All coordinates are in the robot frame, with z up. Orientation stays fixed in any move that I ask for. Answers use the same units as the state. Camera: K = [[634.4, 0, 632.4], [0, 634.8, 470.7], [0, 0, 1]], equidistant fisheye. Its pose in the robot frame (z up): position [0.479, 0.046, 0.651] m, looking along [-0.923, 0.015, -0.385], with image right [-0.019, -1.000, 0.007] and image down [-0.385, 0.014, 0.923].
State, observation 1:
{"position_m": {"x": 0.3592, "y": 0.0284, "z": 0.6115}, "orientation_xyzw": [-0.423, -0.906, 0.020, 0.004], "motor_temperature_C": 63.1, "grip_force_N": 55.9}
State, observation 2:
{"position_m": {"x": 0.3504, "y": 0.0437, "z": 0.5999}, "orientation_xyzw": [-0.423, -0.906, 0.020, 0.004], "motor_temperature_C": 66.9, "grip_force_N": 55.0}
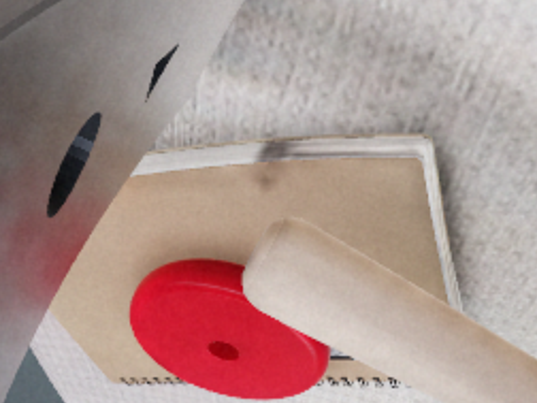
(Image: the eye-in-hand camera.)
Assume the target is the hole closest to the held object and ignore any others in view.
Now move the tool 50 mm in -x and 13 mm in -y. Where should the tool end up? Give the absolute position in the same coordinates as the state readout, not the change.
{"x": 0.3004, "y": 0.0307, "z": 0.5999}

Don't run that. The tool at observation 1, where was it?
{"x": 0.3592, "y": 0.0284, "z": 0.6115}

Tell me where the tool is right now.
{"x": 0.3504, "y": 0.0437, "z": 0.5999}
